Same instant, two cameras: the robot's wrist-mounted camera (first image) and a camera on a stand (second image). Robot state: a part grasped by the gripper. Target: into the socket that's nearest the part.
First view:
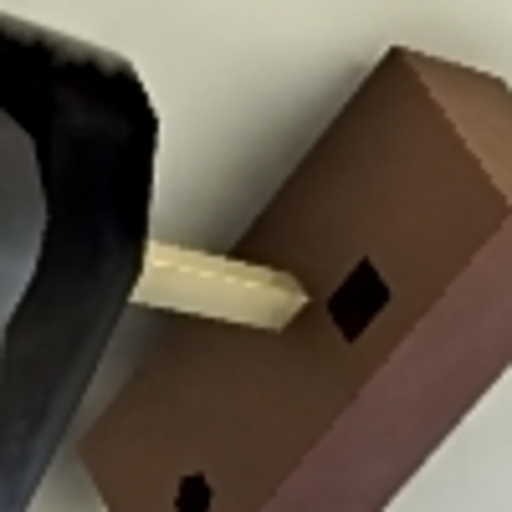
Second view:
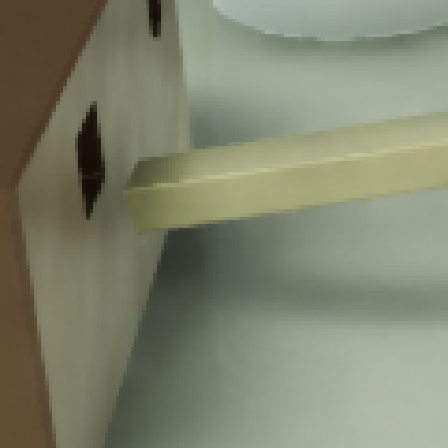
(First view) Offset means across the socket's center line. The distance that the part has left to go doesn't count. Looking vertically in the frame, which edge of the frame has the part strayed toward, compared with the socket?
The bottom edge
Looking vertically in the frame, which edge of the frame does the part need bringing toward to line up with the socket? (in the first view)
The top edge
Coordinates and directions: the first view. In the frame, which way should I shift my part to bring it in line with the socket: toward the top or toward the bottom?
top
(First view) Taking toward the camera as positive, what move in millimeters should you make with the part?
9.7 mm
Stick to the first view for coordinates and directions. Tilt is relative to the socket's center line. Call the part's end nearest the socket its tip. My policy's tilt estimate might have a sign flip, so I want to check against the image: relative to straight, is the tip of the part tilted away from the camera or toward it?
The tip is tilted away from the camera.
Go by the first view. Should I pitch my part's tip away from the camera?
No.
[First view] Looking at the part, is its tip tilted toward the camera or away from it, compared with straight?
away
